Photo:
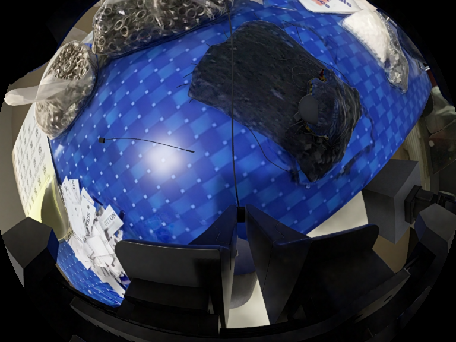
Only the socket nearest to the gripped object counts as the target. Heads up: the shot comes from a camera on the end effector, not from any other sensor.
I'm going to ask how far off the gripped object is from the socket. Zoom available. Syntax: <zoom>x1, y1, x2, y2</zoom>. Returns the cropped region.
<zoom>170, 190, 290, 310</zoom>
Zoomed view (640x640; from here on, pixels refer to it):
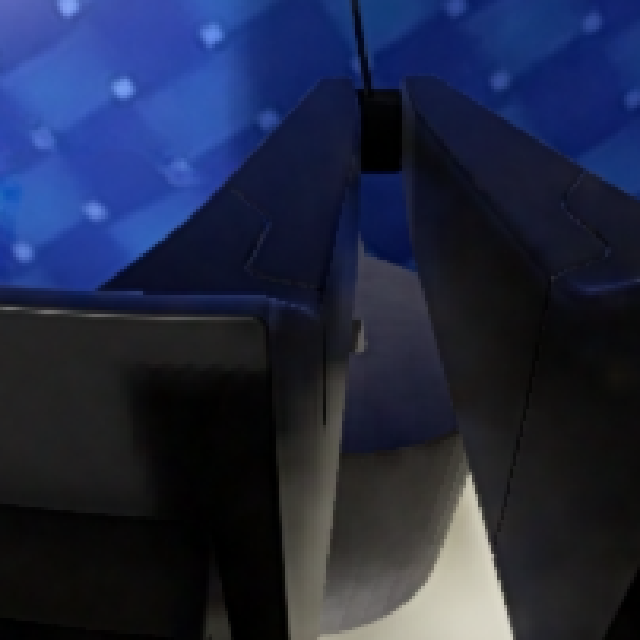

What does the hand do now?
Swing the gripped object's tail end 8 degrees to the right and 14 degrees further from the camera, pivoting on its leading end. Roll it 4 degrees anticlockwise, as seen from its tail end. Move the gripped object 3 mm to the left. Then slide it straight in.
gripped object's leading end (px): [376, 167]
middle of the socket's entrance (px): [318, 331]
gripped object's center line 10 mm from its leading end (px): [377, 102]
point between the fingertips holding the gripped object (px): [368, 116]
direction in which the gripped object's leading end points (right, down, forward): [0.02, 0.95, 0.32]

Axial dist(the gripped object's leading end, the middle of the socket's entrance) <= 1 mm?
no
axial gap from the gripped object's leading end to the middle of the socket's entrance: 26 mm
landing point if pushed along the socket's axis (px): [341, 334]
